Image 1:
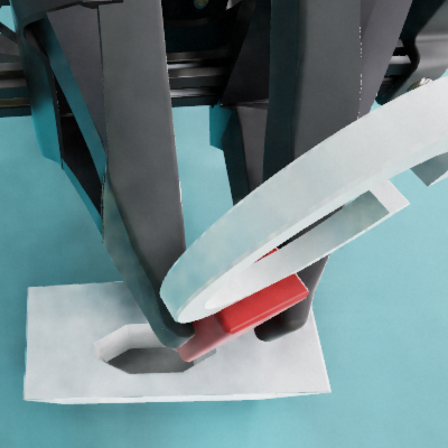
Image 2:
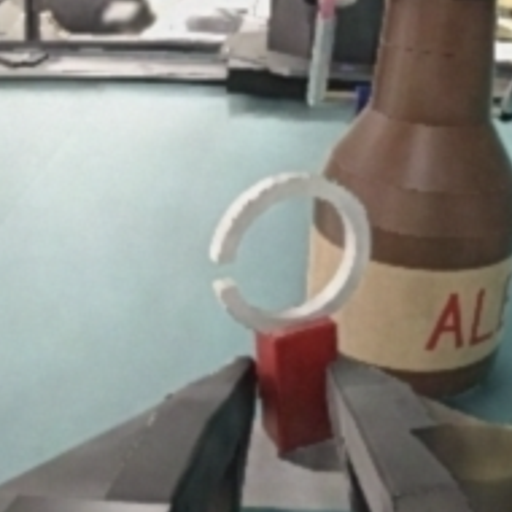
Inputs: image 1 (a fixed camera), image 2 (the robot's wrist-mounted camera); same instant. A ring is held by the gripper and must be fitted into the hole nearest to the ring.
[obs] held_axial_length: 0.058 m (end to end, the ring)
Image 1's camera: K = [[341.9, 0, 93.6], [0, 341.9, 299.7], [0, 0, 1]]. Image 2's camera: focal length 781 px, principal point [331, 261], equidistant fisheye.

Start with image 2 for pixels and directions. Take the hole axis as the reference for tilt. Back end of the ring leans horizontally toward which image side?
Left

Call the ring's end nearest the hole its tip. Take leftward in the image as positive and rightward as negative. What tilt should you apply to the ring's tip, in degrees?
5°

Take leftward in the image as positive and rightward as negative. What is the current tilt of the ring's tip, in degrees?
-5°

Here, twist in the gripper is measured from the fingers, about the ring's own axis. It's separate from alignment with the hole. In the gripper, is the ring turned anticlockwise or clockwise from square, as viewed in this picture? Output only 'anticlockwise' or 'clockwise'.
anticlockwise

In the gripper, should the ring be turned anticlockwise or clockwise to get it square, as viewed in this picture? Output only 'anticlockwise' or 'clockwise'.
clockwise

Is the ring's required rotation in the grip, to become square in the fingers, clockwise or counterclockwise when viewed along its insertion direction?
Clockwise

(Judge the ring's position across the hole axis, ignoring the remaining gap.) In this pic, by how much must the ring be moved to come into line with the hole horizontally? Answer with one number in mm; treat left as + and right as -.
-9 mm

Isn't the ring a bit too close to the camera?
Yes

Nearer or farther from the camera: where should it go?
farther
